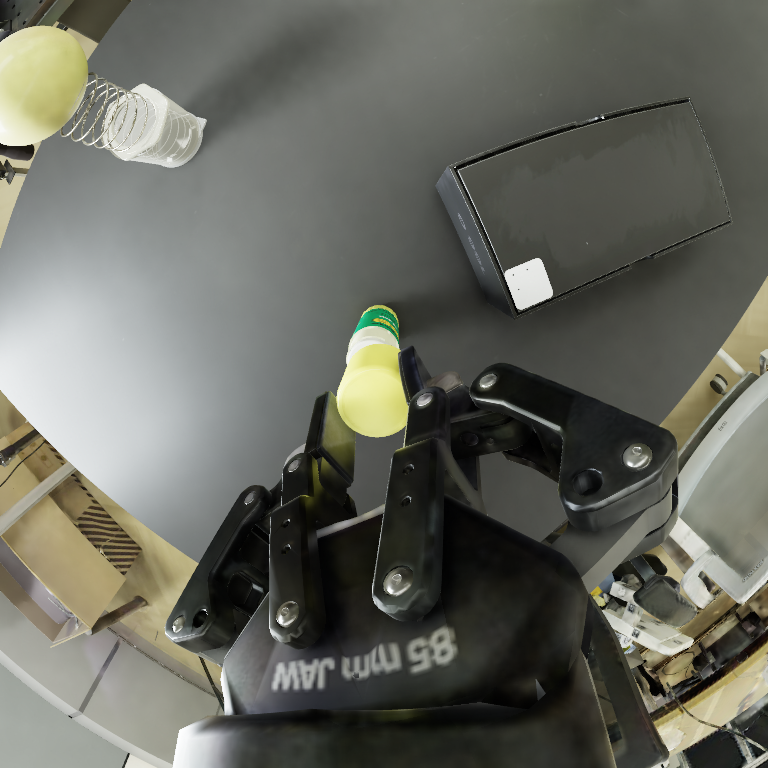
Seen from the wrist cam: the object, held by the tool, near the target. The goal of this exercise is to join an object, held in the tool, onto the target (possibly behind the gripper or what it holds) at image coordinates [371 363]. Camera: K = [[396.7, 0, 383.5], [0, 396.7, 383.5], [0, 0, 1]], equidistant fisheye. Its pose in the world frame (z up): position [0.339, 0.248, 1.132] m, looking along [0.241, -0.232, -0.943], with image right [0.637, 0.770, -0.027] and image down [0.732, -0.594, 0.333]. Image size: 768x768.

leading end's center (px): [380, 376]
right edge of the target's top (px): [395, 367]
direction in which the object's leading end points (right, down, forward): [0.05, -0.38, 0.92]
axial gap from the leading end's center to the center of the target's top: 28.3 mm
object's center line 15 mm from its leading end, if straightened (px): [378, 387]
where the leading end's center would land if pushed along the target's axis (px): [382, 359]
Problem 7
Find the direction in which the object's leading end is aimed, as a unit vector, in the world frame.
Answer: [-0.02, 0.05, -1.00]
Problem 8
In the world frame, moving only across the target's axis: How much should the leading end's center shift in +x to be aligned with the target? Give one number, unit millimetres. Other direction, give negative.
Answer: -1.8
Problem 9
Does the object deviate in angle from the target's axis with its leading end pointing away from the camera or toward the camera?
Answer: toward
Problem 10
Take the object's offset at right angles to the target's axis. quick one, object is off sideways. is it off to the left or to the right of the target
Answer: to the right
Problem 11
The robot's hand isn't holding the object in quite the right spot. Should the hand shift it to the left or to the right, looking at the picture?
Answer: It should shift it to the left.
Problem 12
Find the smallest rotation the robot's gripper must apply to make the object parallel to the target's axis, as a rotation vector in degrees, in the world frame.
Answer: [-3, -1, 0]
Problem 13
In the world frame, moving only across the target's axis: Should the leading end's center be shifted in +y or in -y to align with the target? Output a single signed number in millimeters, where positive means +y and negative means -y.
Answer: -5.9
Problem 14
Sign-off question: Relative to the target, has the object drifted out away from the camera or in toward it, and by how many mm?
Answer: In toward the camera, 3.2 mm
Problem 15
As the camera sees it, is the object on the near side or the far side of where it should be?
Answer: the near side
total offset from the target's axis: 6.1 mm
